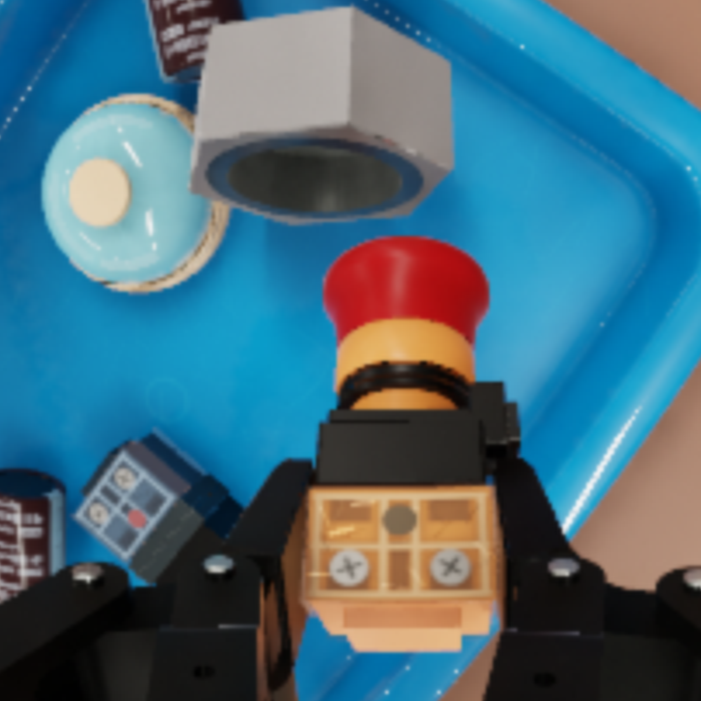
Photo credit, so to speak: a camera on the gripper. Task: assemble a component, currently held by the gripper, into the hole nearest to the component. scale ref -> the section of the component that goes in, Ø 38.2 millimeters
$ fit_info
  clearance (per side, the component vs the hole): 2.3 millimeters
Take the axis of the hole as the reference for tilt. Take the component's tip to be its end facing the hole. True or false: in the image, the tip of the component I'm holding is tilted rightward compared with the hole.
True

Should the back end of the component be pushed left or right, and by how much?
Right, 2°

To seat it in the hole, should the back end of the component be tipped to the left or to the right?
right

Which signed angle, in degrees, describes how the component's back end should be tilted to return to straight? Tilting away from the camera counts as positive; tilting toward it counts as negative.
+22°

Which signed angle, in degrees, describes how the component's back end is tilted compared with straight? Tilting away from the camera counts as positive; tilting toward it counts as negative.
-22°

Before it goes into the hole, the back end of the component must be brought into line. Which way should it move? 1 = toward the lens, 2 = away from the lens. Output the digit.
2

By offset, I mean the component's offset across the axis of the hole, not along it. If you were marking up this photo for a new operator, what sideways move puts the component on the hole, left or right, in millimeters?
Left, 22.1 mm

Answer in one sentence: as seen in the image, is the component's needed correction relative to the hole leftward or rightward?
Its needed correction is leftward.

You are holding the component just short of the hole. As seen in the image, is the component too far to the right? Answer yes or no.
Yes
